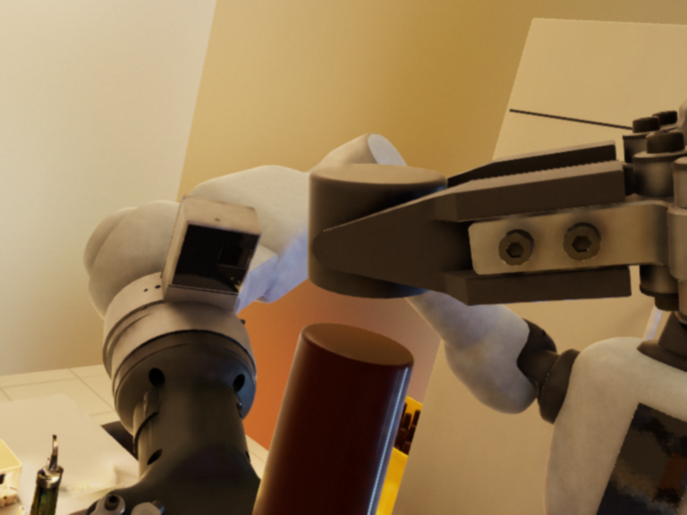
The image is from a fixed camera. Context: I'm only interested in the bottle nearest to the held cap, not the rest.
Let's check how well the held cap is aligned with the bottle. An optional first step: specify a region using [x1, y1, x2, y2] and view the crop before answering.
[220, 130, 500, 410]
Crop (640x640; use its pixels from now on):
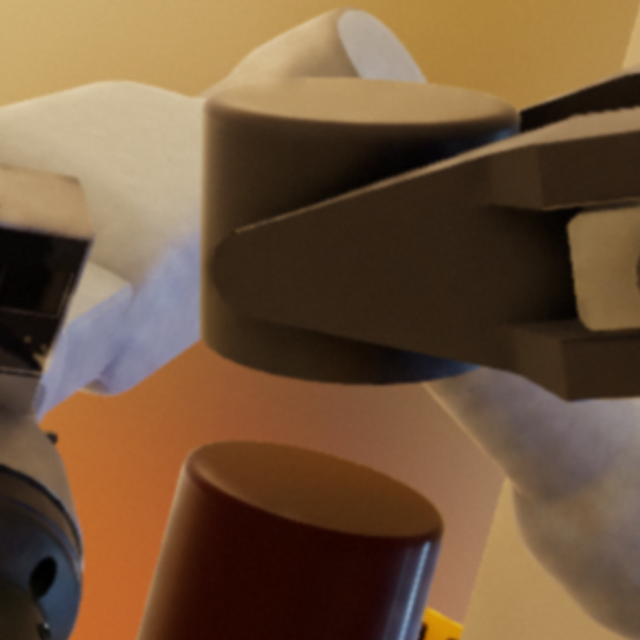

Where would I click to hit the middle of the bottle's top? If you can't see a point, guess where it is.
(316, 484)

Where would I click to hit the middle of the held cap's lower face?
(350, 331)

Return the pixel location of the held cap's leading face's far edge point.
(357, 289)

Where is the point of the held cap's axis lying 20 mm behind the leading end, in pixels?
(359, 138)

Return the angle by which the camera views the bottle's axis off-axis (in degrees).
73°

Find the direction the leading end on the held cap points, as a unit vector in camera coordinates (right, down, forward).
[-0.03, 0.96, 0.29]

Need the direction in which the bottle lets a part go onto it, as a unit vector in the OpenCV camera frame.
[-0.24, 0.96, 0.16]

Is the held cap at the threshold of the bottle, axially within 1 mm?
no

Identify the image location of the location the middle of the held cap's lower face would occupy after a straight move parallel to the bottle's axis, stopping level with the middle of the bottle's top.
(311, 483)

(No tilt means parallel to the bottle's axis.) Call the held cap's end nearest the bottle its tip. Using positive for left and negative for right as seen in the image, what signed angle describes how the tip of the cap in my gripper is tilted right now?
-11°

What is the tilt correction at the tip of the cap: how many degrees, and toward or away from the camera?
9° toward the camera

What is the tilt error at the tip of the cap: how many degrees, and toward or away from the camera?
9° away from the camera

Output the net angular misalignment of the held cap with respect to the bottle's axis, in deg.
14°
